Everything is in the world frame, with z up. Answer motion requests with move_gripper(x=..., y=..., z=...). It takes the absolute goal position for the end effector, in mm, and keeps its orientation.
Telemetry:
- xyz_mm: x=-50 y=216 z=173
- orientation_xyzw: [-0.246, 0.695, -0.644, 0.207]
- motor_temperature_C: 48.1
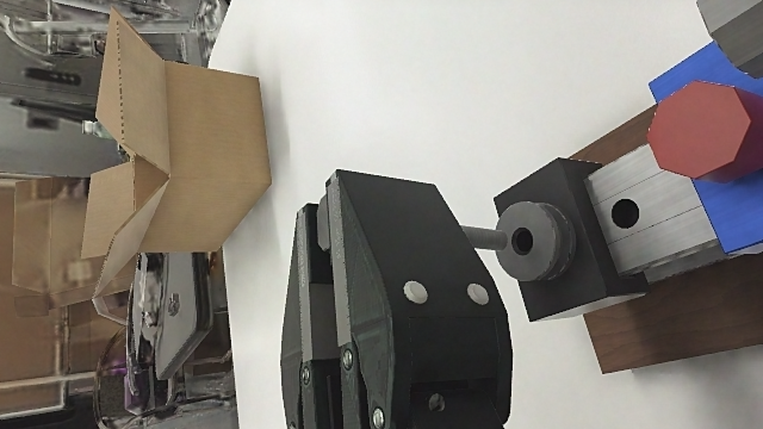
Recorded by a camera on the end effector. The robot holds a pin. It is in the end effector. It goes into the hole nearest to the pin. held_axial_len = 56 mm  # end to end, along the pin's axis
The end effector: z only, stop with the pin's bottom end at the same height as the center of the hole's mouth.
move_gripper(x=-50, y=216, z=164)
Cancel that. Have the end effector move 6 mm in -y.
move_gripper(x=-50, y=210, z=173)
